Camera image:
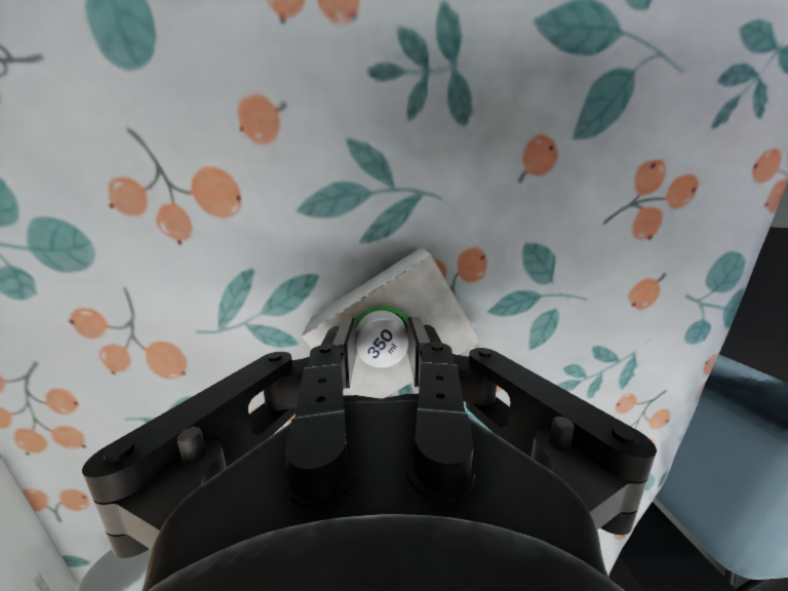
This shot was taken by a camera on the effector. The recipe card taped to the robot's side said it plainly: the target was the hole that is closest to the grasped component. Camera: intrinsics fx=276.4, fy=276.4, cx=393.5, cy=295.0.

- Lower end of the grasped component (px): (381, 333)
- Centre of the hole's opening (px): (382, 335)
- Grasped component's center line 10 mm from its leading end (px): (382, 341)
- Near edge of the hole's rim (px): (380, 310)
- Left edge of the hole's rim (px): (355, 338)
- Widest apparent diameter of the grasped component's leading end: 50 px
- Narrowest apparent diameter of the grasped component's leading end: 46 px
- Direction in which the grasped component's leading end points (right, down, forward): [-0.09, -0.27, 0.96]
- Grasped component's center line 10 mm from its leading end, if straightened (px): (381, 341)
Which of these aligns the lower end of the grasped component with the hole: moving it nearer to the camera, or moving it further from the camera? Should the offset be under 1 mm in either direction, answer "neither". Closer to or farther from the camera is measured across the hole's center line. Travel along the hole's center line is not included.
Further
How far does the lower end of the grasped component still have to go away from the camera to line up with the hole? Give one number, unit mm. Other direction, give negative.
2.5
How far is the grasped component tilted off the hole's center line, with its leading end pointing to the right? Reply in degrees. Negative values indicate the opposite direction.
-0.9
